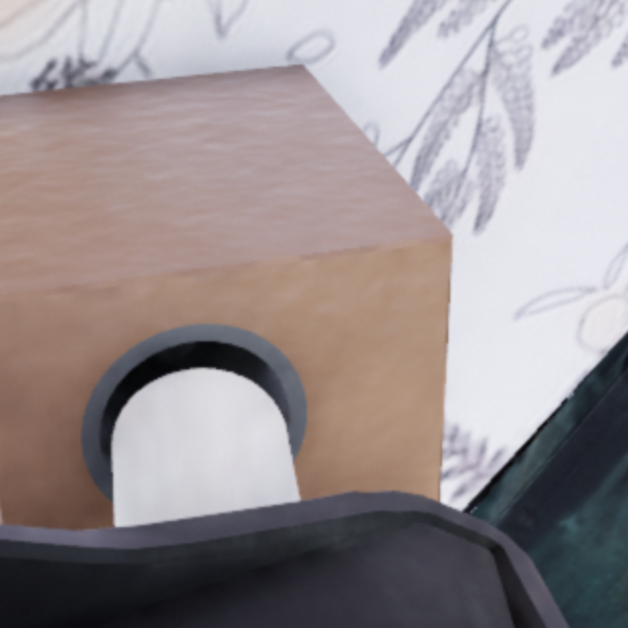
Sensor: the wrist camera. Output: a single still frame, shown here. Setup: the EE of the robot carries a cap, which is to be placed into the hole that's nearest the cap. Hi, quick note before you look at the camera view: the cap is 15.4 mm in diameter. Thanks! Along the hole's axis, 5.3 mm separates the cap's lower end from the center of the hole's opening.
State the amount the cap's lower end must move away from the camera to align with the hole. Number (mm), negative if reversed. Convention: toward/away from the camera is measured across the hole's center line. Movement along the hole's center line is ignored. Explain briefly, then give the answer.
Leading end at (199,438), hole at (196,428)
Gap along the axis ≈ 5.3 mm
Pushed straight in, it lands at (186,409)
Its miss has a component of 21.8 px toward the camera
Scale that way ≈ 9.29 px/mm
Offset = 21.8 / 9.29 = 2.3 mm
Final answer: +2.3
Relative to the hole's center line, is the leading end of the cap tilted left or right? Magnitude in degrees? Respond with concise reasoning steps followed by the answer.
Leading end at (199,438)
10 mm back along its center line: (207,506)
If it were straight, that would be at (226,498)
The difference has a component of 20.4 px left
At about 11.99 px/mm, that's 20.4 / 11.99 = 1.7 mm
Its rear end leans asin(1.7 / 10) = 10° that way, so its leading end points right
Final answer: right, 10 degrees
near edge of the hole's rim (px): (161,350)
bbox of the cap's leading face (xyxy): [112, 364, 285, 507]
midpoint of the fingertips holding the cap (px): (276,572)
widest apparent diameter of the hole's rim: 194 px
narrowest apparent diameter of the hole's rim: 164 px
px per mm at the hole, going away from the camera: 9.2
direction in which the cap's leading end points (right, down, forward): [-0.13, -0.64, 0.76]
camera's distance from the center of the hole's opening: 14.1 cm
